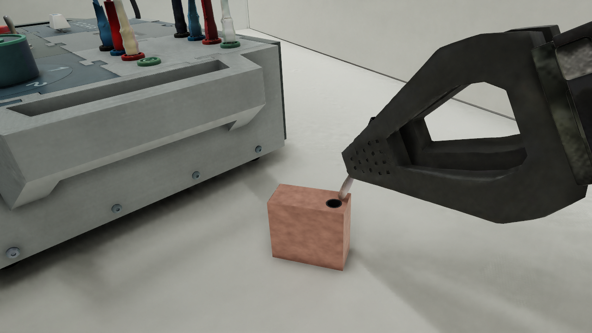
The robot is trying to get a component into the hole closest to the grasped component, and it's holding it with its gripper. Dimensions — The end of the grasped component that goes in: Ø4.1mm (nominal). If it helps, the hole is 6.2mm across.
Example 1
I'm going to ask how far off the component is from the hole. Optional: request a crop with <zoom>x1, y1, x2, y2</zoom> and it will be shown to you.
<zoom>280, 150, 380, 250</zoom>
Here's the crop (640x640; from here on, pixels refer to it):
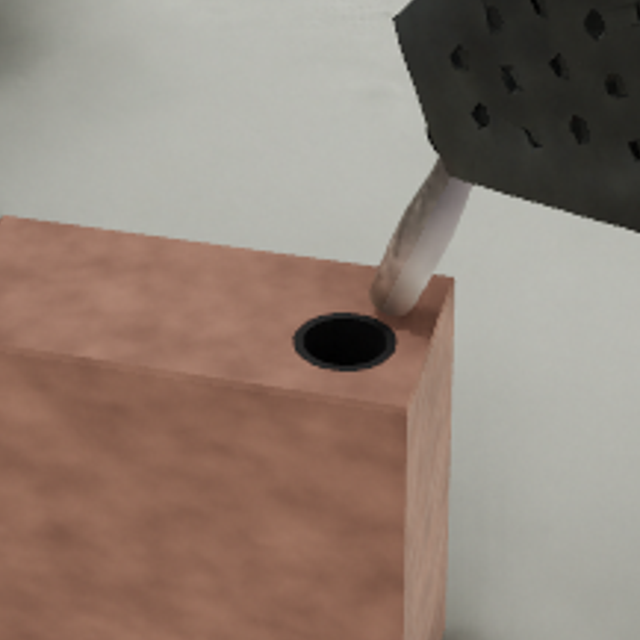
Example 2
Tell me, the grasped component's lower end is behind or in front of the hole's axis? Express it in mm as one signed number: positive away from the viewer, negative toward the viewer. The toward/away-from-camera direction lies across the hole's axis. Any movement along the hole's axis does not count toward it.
4
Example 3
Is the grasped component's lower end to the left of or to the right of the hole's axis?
right
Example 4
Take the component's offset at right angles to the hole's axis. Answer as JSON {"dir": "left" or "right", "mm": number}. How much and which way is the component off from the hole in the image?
{"dir": "right", "mm": 3}
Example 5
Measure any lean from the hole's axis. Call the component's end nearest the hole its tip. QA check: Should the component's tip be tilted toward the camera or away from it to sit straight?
The tip should be tilted 4° toward the camera.
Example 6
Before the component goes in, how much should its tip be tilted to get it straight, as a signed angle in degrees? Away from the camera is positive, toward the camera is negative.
-4°
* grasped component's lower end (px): [387, 306]
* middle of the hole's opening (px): [344, 341]
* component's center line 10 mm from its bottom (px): [433, 205]
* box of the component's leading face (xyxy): [364, 290, 409, 323]
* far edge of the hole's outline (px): [345, 317]
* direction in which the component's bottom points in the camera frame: [-0.27, 0.79, 0.55]
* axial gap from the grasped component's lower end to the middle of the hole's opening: 1 mm
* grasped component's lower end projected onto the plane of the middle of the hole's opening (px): [387, 315]
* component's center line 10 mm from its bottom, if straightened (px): [388, 193]
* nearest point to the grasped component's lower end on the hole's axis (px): [344, 333]
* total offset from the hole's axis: 5 mm
